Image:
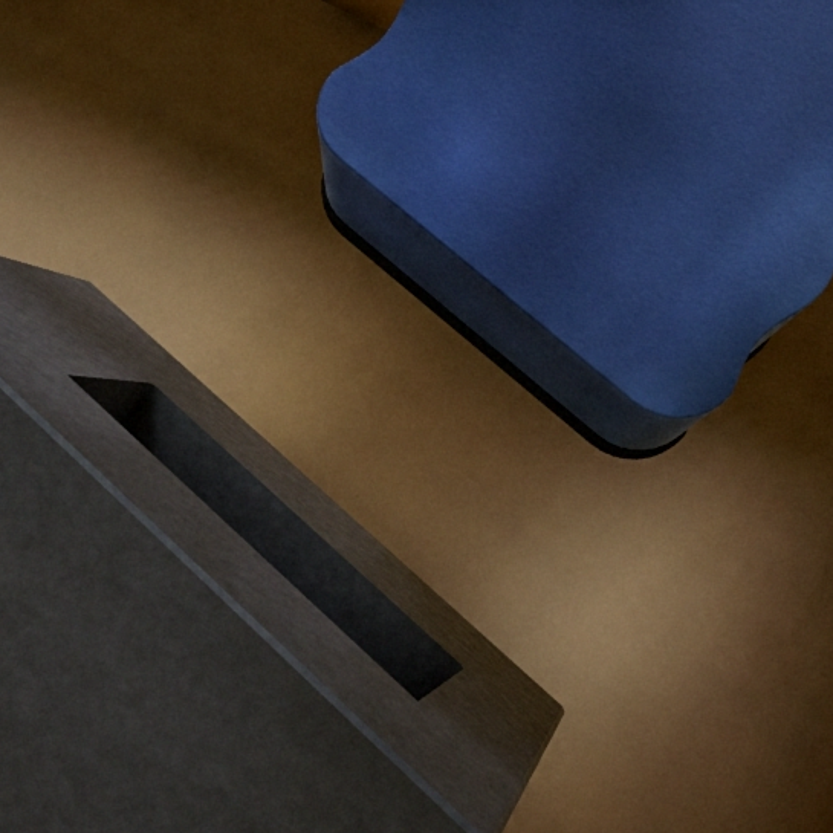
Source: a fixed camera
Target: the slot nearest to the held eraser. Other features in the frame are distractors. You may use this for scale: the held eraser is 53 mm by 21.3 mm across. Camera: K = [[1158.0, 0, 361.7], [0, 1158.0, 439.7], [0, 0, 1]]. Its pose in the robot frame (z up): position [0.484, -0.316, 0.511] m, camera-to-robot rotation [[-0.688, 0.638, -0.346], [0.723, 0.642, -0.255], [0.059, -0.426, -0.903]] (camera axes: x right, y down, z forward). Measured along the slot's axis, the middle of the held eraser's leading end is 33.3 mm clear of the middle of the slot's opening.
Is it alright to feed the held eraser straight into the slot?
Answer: No. Swing the held eraser's rear end 3 degrees left and 17 degrees to the near side, pivoting on its leading end. Roll it 5 degrees clockwise, as seen from its rear end. Shift the held eraser 0.002 m left and 0.004 m to the far side. Then guide it straight in.
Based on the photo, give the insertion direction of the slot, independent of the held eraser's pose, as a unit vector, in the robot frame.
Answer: [0.86, 0.00, -0.52]
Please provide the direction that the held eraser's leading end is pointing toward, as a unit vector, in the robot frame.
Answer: [0.97, 0.03, -0.24]
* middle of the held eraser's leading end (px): (470,312)
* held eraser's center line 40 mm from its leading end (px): (703,52)
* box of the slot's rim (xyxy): [63, 371, 464, 705]
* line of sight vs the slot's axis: 74 degrees
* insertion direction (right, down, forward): [-0.62, 0.77, 0.17]
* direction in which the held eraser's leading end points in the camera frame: [-0.66, 0.74, -0.12]
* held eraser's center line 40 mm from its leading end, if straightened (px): (721,2)
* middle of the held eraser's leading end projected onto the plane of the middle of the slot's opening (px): (281,545)
